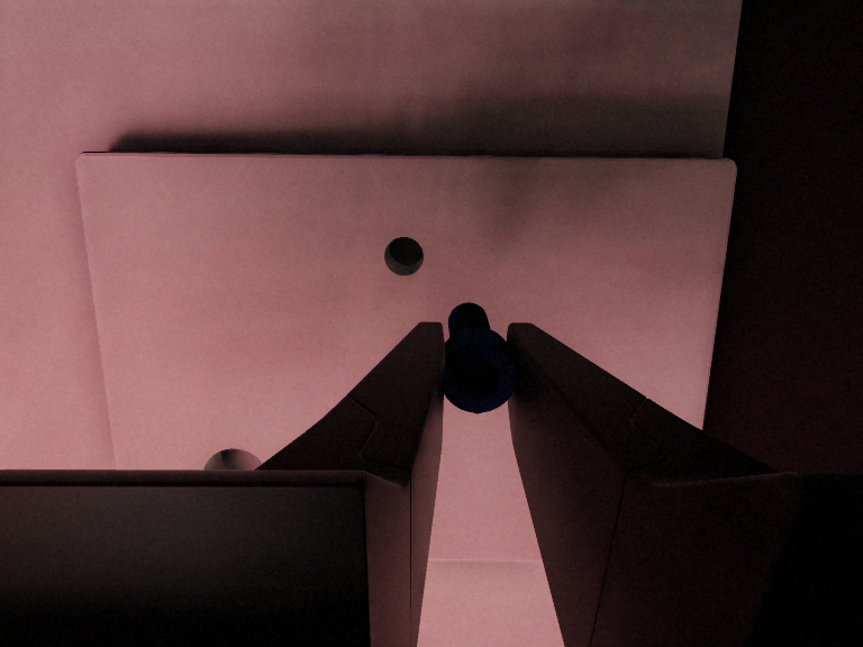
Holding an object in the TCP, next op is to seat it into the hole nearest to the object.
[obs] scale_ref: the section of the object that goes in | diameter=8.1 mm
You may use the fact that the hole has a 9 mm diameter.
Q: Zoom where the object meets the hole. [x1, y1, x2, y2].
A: [340, 180, 560, 400]
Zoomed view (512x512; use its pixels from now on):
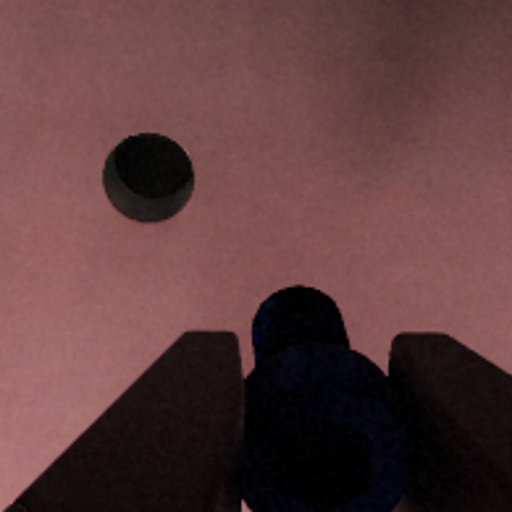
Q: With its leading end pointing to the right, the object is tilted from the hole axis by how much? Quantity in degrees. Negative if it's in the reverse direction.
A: -1
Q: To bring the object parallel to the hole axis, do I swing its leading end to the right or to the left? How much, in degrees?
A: right, 1°
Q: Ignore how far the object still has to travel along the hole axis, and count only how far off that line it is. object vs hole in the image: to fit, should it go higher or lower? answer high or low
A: high
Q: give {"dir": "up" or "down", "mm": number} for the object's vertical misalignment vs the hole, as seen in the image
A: {"dir": "down", "mm": 10.0}
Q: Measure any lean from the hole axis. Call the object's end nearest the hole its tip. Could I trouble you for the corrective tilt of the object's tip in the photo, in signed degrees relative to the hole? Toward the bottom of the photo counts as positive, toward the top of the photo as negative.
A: +5°
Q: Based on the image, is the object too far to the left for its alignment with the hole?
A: No
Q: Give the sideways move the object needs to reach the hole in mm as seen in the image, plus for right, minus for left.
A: -13.9 mm
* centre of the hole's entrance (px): (148, 178)
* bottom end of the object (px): (297, 327)
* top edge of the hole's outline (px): (148, 132)
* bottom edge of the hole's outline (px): (149, 222)
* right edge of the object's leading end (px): (343, 327)
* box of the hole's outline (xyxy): [105, 133, 193, 221]
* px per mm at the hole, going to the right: 10.0
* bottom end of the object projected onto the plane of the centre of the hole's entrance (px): (286, 274)
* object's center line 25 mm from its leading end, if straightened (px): (314, 416)
